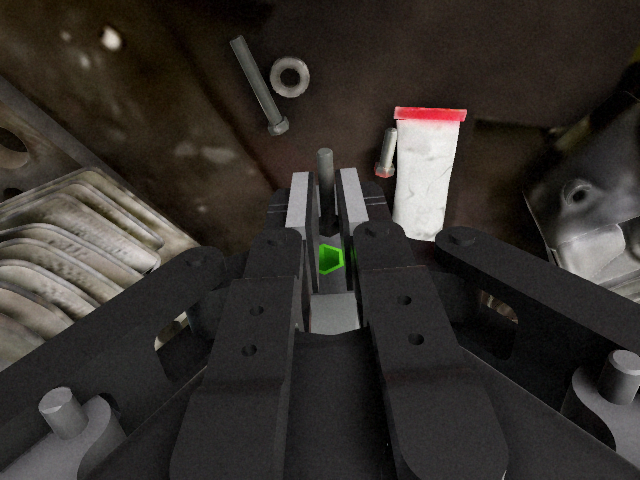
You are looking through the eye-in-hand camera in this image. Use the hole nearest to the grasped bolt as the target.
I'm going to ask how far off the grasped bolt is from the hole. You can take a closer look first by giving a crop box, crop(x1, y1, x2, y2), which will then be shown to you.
crop(240, 130, 440, 330)
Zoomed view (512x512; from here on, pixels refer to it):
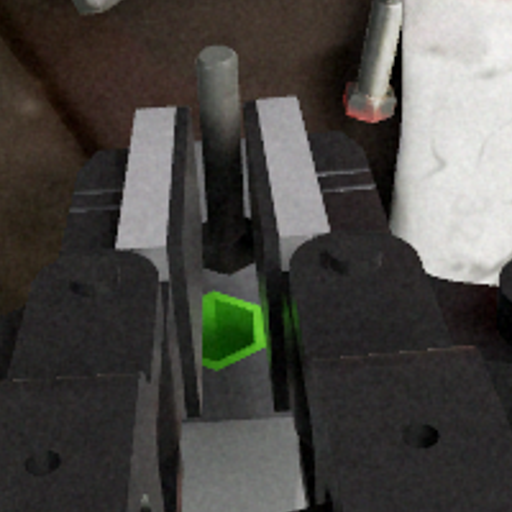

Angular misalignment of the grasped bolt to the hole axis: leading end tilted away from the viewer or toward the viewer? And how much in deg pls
6° toward

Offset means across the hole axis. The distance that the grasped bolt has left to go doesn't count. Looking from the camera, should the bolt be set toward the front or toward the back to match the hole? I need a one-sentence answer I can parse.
It should be set toward the back.

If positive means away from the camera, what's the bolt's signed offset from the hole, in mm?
-3.9 mm

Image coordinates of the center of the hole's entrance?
(215, 329)

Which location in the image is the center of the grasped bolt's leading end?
(228, 257)

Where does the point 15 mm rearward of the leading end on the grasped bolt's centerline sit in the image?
(221, 161)

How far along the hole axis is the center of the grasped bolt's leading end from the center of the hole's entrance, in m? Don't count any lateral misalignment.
0.0178 m

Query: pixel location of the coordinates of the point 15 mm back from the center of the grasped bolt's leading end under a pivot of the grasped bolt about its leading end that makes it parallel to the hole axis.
(223, 168)

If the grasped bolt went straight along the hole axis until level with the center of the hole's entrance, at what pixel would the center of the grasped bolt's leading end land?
(233, 347)

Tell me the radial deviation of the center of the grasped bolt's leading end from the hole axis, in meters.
0.0046
